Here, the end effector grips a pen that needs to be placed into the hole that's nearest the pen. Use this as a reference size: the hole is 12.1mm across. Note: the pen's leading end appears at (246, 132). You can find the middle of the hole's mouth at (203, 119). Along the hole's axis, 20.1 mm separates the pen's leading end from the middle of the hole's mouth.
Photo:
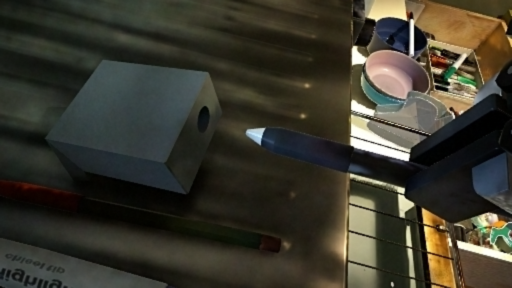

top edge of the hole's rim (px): (205, 106)
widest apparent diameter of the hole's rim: 28 px
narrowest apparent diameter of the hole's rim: 12 px
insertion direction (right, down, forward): [-0.95, -0.16, 0.25]
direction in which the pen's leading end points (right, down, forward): [-0.93, -0.26, 0.27]
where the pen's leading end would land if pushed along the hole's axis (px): (203, 125)
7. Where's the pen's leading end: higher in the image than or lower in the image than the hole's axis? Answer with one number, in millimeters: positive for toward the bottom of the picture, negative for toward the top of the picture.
2.4
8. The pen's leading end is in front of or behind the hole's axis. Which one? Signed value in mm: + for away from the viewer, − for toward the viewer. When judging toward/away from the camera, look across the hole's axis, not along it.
0.6
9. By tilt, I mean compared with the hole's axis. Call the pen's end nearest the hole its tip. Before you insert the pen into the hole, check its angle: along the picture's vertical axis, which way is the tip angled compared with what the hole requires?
Up
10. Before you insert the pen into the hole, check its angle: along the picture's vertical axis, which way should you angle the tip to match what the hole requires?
Down
